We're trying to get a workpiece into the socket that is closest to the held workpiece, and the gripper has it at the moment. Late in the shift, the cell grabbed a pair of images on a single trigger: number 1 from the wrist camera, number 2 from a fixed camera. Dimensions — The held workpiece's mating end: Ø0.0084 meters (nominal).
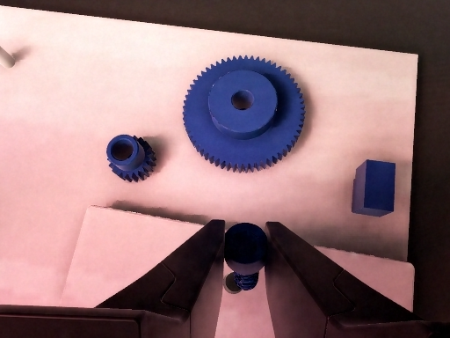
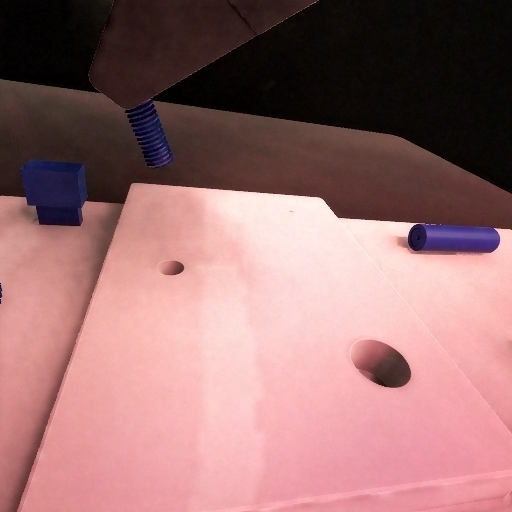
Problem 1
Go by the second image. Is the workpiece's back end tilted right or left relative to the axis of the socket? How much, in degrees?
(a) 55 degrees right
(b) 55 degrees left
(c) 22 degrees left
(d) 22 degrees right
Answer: c
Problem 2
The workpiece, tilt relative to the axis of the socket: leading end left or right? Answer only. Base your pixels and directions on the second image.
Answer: right
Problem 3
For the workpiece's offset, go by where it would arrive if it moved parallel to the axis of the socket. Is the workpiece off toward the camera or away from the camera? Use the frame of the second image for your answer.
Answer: away from the camera
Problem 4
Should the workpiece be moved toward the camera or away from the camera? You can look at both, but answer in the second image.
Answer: toward the camera
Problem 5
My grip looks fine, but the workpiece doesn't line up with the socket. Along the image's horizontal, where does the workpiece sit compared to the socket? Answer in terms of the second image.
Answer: To the left of it.
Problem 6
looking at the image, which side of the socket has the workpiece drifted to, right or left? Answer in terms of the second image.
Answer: left
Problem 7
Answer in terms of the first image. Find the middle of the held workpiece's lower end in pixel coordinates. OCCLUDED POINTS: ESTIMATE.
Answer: (246, 278)
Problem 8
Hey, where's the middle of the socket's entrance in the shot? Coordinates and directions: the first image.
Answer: (233, 282)
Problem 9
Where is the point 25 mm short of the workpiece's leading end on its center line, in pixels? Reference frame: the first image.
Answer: (245, 246)
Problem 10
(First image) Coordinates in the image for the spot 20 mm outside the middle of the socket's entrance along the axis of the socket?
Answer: (231, 284)
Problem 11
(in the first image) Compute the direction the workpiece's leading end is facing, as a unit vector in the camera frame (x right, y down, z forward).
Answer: [0.05, 0.61, 0.79]
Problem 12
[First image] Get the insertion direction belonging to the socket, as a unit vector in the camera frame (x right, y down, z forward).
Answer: [0.07, 0.27, 0.96]
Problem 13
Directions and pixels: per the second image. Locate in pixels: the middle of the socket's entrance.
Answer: (170, 267)
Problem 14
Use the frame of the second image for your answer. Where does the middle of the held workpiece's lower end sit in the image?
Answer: (161, 162)
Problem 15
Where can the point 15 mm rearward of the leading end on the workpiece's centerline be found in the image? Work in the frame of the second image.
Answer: (139, 112)
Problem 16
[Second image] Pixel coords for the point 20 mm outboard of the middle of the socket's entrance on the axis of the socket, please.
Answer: (172, 215)
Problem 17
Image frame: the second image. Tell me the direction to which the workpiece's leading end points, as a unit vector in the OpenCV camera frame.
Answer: [0.21, 0.75, 0.62]
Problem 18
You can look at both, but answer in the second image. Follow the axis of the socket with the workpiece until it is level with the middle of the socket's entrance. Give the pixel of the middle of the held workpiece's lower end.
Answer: (160, 258)
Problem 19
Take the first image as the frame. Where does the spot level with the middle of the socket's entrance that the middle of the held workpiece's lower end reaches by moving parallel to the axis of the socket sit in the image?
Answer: (247, 276)
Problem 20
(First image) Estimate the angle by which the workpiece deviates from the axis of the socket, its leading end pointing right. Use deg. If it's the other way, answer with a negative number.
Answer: -1
